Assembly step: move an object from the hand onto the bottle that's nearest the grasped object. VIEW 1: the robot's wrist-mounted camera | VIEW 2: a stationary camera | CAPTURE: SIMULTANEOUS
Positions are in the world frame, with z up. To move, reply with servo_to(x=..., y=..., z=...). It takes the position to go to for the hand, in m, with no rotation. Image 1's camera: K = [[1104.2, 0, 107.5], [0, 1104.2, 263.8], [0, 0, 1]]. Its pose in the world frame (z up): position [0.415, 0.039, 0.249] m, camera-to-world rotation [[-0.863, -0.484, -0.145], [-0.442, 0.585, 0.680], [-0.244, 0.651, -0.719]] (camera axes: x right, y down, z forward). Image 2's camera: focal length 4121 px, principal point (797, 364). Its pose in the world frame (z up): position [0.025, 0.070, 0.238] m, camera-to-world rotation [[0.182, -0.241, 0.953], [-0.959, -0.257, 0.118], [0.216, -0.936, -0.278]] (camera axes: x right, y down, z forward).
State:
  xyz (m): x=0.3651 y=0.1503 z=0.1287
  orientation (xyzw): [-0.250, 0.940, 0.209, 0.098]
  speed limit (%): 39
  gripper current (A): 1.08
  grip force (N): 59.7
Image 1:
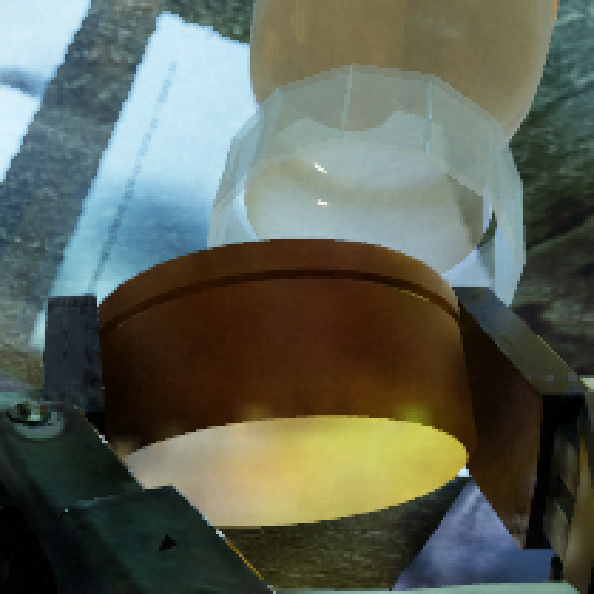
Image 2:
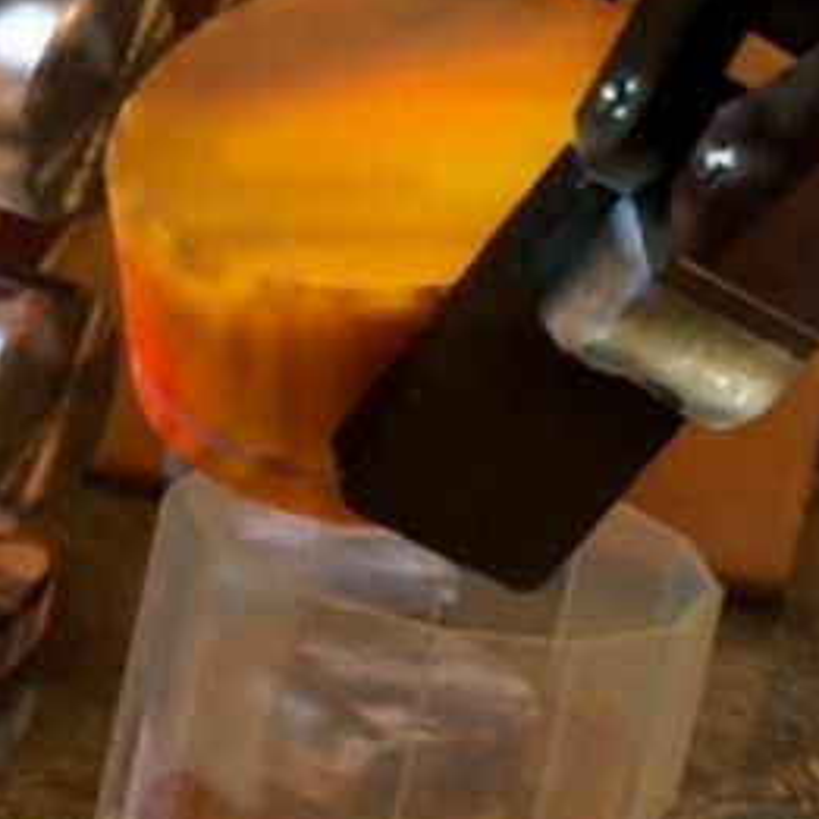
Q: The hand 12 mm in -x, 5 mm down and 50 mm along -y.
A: servo_to(x=0.3531, y=0.1003, z=0.1237)
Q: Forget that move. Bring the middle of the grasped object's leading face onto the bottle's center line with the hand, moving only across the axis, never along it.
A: servo_to(x=0.3556, y=0.1429, z=0.1287)
